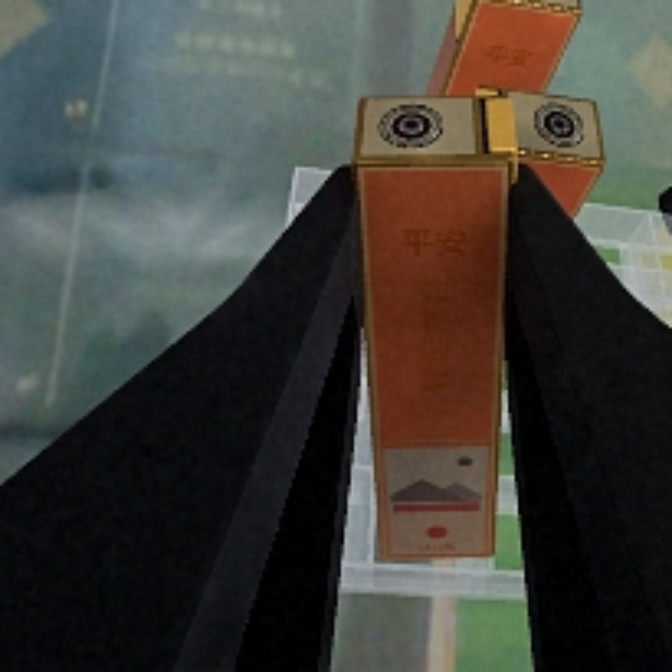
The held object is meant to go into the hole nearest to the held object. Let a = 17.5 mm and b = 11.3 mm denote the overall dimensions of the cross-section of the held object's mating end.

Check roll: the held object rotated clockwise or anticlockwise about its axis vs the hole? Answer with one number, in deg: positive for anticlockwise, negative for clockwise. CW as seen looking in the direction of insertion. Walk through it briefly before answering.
Across its bottom, its midline runs from (381, 523) to (492, 521)
Matched to the hole, that would run from (380, 524) to (492, 520)
So it's rolled about 1° clockwise
=> -1

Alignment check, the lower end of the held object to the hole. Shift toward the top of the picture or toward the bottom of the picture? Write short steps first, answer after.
Bottom at (437, 522), hole at (432, 518)
Gap along the axis ≈ 5.2 mm
Pushed straight in, it lands at (429, 532)
Its miss has a component of 14.7 px toward the bottom of the picture
Scale that way ≈ 7.04 px/mm
Offset = 14.7 / 7.04 = 2.1 mm
=> up

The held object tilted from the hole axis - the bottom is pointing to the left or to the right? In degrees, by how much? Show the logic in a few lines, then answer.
Bottom at (437, 522)
50 mm back along its center line: (434, 310)
If it were straight, that would be at (528, 391)
The difference has a component of 87.6 px to the left
At about 7.81 px/mm, that's 87.6 / 7.81 = 11.2 mm
Its rear end leans asin(11.2 / 50) = 13° that way, so its bottom points to the right
=> right, 13 deg

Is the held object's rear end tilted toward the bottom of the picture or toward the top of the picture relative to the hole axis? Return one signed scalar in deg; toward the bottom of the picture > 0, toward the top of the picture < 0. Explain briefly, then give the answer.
Bottom at (437, 522)
50 mm back along its center line: (434, 310)
If it were straight, that would be at (528, 391)
The difference has a component of 80.0 px toward the top of the picture
At about 7.95 px/mm, that's 80.0 / 7.95 = 10.1 mm
Its rear end leans asin(10.1 / 50) = 12° that way, so its bottom points toward the bottom of the picture
=> -12

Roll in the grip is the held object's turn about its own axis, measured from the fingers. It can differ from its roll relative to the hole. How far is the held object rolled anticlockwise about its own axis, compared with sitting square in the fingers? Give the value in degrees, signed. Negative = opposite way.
1
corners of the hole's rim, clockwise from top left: (377, 470), (486, 478), (488, 568), (373, 562)
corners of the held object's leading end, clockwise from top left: (382, 487), (490, 485), (495, 559), (379, 562)
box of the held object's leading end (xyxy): [379, 485, 495, 562]
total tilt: 18 deg
